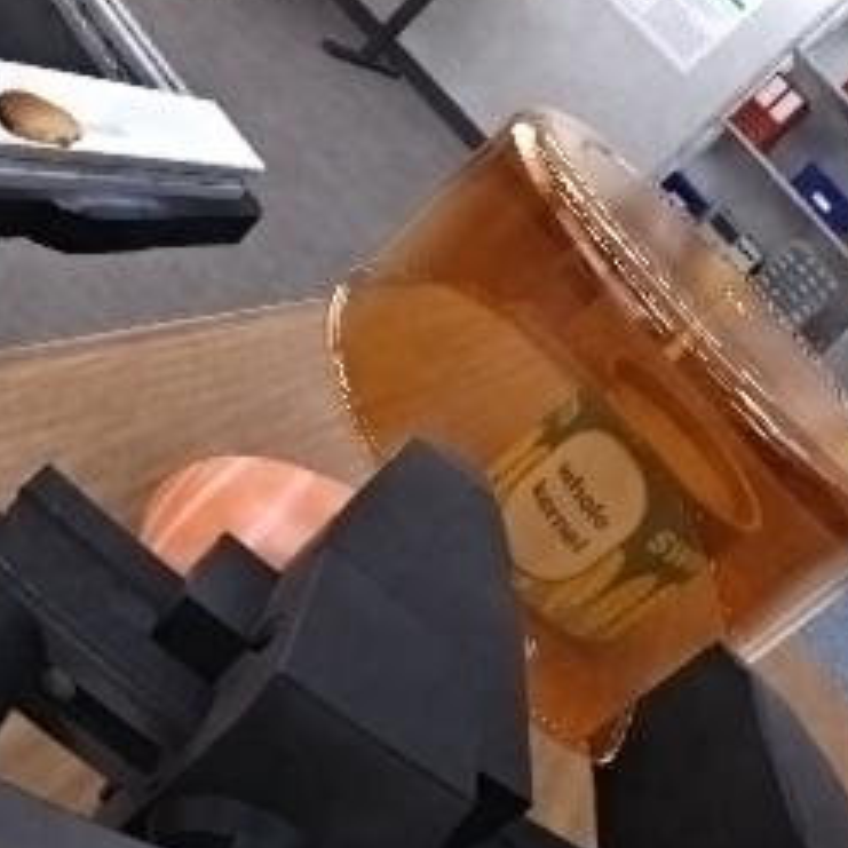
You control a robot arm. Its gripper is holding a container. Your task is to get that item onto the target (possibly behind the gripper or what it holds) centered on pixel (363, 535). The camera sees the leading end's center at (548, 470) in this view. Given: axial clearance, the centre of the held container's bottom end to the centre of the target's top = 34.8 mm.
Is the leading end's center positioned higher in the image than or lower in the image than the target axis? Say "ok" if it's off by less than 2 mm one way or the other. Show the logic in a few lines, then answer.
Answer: Leading end at (548, 470), target at (363, 535)
Gap along the axis ≈ 34.8 mm
Pushed straight on, it lands at (403, 594)
Its miss has a component of 70.4 px toward the bottom of the picture
Scale that way ≈ 5.93 px/mm
Offset = 70.4 / 5.93 = 11.9 mm
Final answer: Lower
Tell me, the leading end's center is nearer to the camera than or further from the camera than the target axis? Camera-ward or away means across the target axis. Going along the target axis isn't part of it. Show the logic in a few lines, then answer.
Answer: Leading end at (548, 470), target at (363, 535)
Gap along the axis ≈ 34.8 mm
Pushed straight on, it lands at (403, 594)
Its miss has a component of 9.5 px nearer to the camera
Scale that way ≈ 3.2 px/mm
Offset = 9.5 / 3.2 = 3.0 mm
Final answer: Nearer
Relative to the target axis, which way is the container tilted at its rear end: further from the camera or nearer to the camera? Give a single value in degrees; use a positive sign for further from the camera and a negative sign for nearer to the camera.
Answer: -2
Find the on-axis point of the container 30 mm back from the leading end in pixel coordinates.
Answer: (694, 340)
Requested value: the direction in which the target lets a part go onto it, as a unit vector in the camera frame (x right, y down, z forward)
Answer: [-0.71, 0.66, 0.25]
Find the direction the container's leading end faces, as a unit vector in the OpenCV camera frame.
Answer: [-0.70, 0.66, 0.28]
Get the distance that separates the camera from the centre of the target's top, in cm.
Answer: 15.7 cm
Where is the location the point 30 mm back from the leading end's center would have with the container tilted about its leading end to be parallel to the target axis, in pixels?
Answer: (696, 340)
